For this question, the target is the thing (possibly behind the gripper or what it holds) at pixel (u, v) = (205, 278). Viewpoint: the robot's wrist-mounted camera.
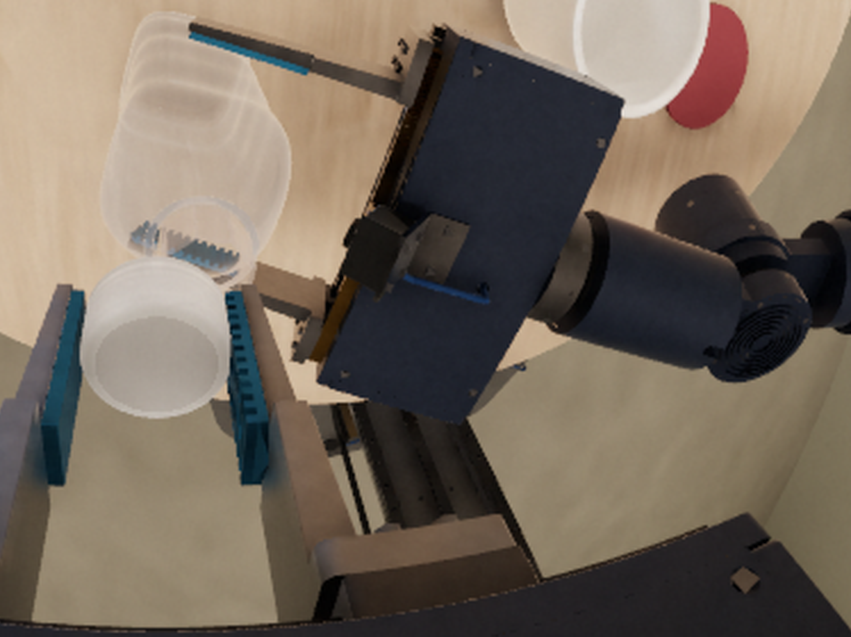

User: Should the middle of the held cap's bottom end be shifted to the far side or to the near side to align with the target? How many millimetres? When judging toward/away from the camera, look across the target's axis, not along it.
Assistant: 5.3 mm to the far side

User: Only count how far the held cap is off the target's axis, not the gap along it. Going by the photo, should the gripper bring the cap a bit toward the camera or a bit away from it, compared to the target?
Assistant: A bit away from the camera, 5.3 mm.

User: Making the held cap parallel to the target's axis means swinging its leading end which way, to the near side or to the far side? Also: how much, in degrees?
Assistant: 2° to the near side

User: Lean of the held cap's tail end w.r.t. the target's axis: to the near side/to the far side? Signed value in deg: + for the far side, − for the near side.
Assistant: -2

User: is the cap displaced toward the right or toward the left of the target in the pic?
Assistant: toward the left

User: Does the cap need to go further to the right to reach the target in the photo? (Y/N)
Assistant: Y
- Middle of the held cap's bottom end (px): x=156, y=310
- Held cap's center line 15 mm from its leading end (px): x=156, y=348
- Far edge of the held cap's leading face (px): x=160, y=363
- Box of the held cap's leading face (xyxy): [90, 253, 223, 362]
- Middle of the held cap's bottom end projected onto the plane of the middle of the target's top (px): x=157, y=264
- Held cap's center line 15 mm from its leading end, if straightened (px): x=156, y=350
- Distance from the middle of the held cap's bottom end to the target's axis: 13.7 mm
